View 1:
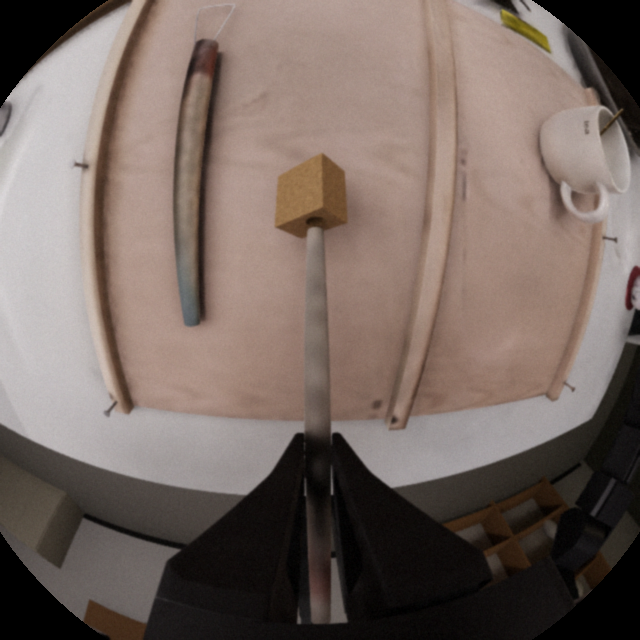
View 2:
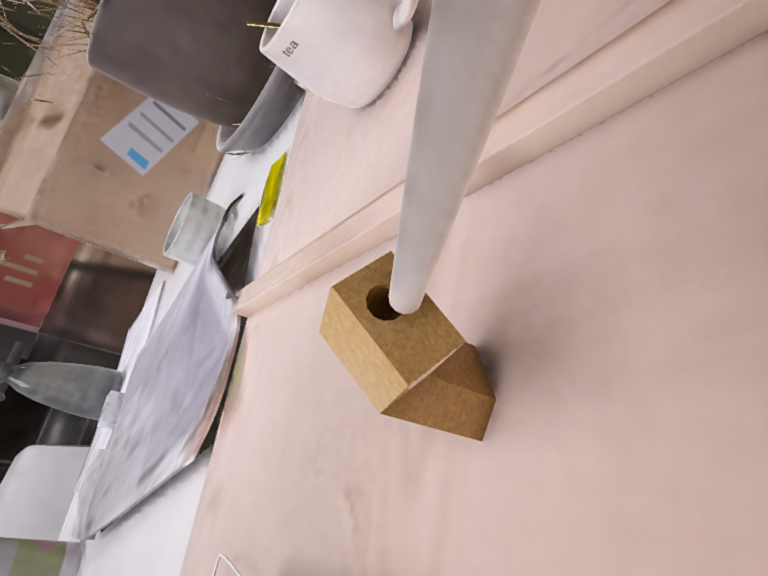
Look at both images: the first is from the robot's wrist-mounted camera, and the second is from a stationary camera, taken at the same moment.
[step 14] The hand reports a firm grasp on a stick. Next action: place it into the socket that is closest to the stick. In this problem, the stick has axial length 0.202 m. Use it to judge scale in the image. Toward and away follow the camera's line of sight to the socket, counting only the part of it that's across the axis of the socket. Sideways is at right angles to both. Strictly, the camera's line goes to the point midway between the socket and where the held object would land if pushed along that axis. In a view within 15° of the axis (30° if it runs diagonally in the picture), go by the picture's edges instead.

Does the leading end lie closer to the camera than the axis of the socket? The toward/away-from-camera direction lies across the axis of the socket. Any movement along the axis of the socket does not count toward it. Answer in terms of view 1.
no
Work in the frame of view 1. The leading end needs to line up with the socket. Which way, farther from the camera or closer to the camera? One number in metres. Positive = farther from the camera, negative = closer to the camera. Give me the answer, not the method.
-0.0041
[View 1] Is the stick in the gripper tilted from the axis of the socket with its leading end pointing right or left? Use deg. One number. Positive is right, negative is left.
-0.3
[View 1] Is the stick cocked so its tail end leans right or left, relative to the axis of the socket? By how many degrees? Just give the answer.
right, 0.3°
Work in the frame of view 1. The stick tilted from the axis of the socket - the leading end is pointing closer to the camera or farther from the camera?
farther
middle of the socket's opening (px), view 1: (315, 221)
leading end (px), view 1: (315, 231)
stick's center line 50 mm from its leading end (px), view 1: (316, 334)
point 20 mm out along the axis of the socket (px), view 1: (316, 261)
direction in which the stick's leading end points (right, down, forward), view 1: [-0.01, -0.97, 0.25]
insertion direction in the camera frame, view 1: [-0.01, -0.99, 0.11]
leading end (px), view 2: (405, 298)
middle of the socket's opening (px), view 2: (385, 302)
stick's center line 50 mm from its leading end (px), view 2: (445, 150)
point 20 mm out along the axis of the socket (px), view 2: (406, 262)
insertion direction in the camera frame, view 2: [-0.21, 0.43, 0.88]
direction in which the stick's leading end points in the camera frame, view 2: [-0.07, 0.45, 0.89]
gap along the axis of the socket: 0.0033 m
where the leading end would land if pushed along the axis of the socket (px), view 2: (401, 304)
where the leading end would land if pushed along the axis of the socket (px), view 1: (315, 225)
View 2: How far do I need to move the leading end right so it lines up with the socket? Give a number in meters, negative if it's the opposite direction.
-0.0037
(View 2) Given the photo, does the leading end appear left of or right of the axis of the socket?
right
